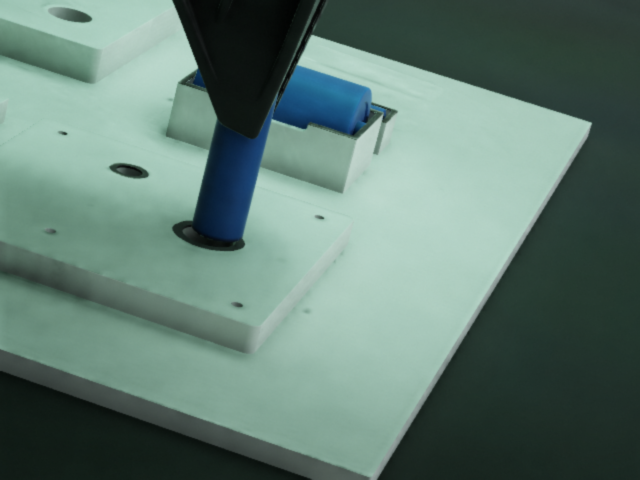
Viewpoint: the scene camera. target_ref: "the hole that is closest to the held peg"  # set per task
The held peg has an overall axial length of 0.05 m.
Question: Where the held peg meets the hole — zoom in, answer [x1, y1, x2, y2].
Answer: [130, 100, 300, 270]
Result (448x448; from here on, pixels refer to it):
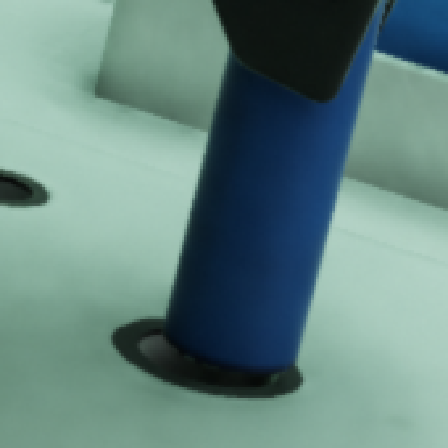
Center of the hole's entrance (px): [209, 357]
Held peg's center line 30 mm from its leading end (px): [286, 109]
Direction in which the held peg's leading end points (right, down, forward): [-0.24, 0.91, 0.35]
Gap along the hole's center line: 2 mm
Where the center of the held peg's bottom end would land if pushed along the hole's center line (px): [225, 362]
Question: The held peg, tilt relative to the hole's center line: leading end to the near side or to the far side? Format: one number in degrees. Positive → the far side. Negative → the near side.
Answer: 0
